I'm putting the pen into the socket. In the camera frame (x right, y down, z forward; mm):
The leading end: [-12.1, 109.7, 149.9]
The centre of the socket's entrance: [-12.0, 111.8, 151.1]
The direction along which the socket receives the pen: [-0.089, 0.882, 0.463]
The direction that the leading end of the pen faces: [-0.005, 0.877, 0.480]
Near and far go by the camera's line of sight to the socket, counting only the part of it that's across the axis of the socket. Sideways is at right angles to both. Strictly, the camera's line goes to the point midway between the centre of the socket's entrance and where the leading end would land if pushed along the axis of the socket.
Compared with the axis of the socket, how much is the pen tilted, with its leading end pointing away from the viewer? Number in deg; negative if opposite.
1
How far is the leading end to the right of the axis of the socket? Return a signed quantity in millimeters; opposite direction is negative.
-0.4
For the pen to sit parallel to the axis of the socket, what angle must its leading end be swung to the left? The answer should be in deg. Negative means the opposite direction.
5
